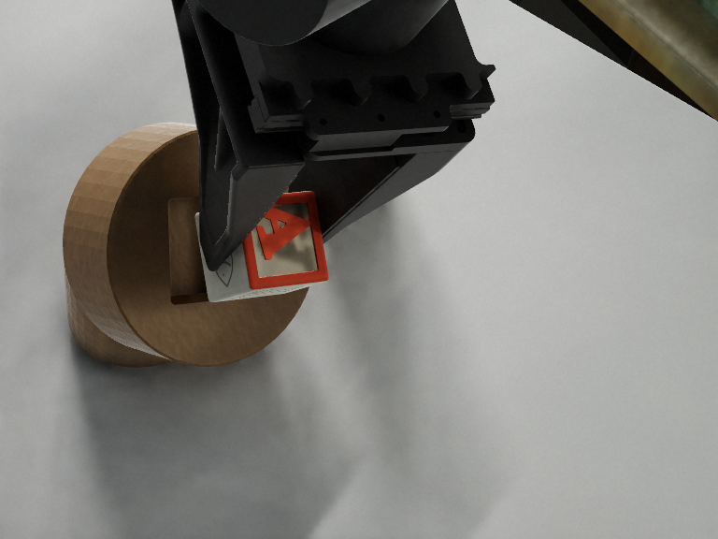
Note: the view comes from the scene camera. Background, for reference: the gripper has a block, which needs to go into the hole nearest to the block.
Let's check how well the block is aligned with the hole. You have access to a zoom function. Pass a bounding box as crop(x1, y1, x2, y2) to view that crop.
crop(110, 150, 300, 340)
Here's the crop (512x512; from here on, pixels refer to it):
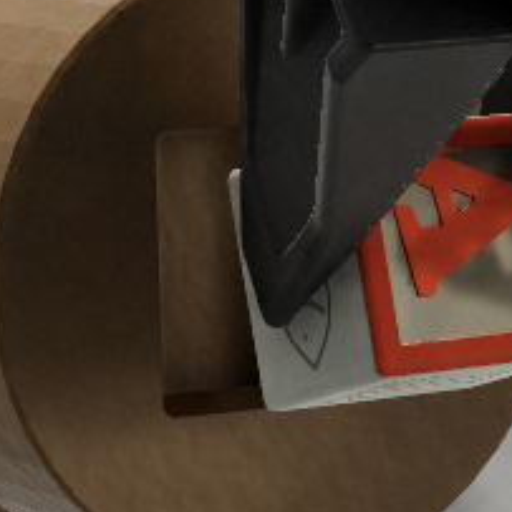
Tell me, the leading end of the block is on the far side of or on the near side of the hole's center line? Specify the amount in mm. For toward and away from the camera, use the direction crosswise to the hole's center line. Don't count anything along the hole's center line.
0.4 mm to the far side
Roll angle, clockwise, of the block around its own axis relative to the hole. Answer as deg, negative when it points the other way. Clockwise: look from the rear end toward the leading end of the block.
-0.9
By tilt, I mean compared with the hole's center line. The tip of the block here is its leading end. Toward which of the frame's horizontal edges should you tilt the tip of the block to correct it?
Toward the top edge
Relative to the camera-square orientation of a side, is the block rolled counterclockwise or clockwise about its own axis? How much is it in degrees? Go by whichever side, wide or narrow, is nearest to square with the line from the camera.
9.3° clockwise
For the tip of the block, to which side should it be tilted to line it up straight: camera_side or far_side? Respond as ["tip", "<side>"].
["tip", "camera_side"]
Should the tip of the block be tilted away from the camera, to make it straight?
No
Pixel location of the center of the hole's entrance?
x=285, y=264
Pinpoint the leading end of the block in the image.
x=349, y=281
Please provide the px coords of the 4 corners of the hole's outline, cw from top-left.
x=154, y=132, x=405, y=111, x=412, y=392, x=163, y=421
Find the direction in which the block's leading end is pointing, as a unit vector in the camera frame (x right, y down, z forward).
[-0.52, 0.14, 0.84]
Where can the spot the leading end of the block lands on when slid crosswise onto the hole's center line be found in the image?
x=346, y=277
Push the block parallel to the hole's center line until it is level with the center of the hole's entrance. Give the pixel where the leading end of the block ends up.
x=288, y=268
